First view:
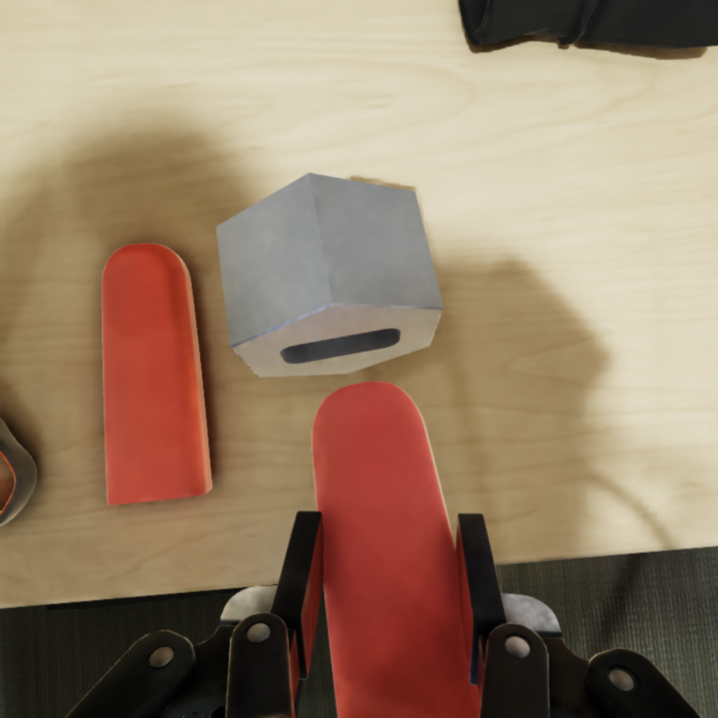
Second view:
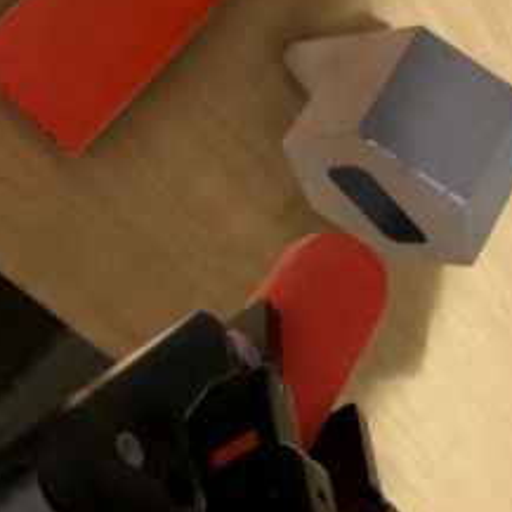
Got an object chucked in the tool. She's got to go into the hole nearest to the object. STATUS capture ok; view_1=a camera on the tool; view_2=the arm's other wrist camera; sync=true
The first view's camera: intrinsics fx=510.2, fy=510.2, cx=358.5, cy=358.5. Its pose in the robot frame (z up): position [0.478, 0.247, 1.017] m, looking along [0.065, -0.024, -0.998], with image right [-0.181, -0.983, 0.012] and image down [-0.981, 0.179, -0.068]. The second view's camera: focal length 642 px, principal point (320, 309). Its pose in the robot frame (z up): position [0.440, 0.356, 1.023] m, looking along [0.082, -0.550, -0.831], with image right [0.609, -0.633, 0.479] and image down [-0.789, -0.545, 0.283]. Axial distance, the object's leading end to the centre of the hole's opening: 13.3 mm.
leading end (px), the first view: (360, 385)
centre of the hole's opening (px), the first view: (341, 346)
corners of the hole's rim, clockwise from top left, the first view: (276, 348), (401, 325), (398, 345), (287, 365)
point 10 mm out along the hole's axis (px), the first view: (346, 376)
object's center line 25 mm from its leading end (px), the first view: (373, 462)
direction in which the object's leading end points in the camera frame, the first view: [-0.16, -0.95, 0.25]
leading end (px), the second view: (358, 247)
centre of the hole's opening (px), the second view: (377, 207)
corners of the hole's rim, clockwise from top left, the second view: (320, 168), (361, 164), (433, 244), (391, 242)
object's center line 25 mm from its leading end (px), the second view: (318, 310)
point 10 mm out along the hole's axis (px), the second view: (362, 231)
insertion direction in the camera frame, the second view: [0.49, -0.83, 0.25]
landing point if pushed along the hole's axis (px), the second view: (377, 214)
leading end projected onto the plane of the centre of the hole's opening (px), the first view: (353, 347)
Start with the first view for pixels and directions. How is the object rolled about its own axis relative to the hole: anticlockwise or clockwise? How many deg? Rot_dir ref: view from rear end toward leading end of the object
10° anticlockwise
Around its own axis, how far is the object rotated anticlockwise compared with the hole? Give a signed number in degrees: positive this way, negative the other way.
10
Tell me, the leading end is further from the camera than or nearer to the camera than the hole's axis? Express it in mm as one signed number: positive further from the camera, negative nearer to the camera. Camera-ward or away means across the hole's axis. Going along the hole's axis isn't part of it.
3
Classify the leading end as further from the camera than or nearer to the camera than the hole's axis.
further
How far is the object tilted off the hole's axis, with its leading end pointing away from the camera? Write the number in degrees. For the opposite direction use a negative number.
-1
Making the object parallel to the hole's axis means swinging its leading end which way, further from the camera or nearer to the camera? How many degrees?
1° further
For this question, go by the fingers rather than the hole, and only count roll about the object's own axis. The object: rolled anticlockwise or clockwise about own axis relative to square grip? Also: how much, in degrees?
7° anticlockwise
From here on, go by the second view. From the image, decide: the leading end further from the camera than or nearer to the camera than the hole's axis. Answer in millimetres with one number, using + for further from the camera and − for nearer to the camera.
5
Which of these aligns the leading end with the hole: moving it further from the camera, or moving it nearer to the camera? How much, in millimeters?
5 mm nearer
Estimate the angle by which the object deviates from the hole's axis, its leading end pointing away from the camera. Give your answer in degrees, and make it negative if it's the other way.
0
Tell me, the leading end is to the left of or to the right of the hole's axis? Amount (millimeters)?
1 mm right
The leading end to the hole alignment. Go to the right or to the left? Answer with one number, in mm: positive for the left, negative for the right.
1
